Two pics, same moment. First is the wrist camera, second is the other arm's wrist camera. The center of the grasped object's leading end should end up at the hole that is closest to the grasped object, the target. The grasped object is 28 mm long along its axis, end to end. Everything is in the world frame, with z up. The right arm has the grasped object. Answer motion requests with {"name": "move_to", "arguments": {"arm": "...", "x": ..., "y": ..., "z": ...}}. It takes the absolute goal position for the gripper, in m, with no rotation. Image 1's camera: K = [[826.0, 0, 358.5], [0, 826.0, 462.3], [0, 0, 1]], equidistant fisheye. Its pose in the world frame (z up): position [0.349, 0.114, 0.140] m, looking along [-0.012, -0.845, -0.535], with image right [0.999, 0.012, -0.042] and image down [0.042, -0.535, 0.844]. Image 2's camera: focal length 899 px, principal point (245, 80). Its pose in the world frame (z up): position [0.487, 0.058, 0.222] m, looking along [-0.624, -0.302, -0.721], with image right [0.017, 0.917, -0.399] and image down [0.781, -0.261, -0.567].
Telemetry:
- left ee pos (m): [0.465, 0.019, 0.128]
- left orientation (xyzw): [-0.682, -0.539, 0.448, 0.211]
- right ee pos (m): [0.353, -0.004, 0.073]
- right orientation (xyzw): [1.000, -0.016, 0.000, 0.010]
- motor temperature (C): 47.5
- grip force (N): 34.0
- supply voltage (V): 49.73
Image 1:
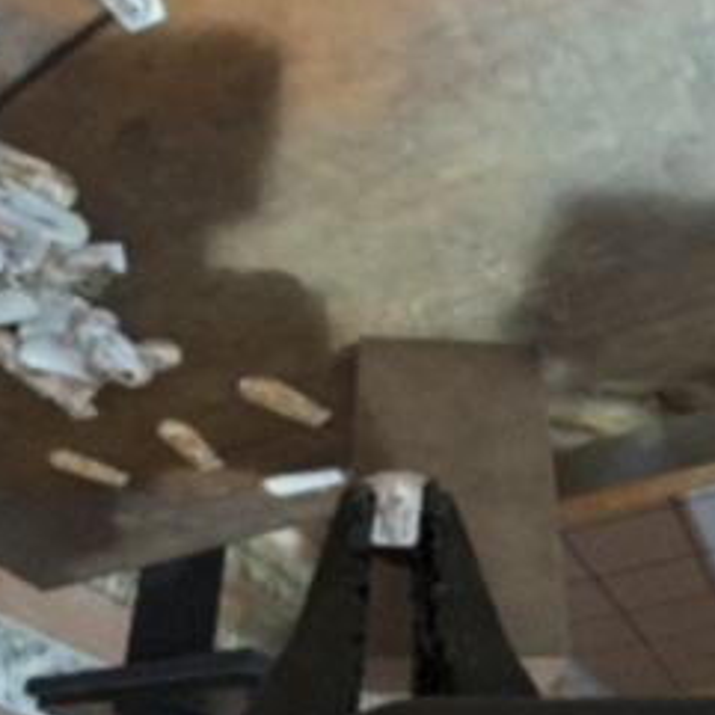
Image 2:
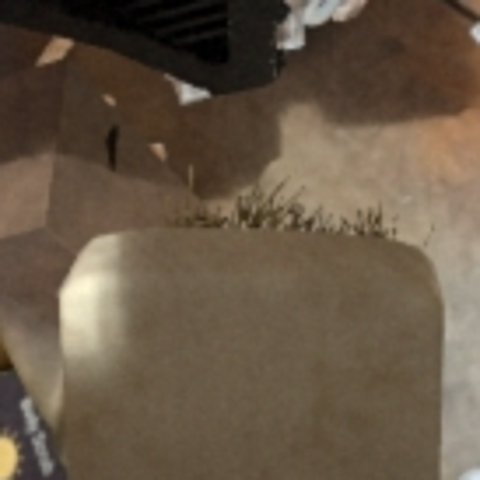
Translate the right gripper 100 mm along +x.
{"name": "move_to", "arguments": {"arm": "right", "x": 0.453, "y": -0.004, "z": 0.073}}
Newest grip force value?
34.0 N
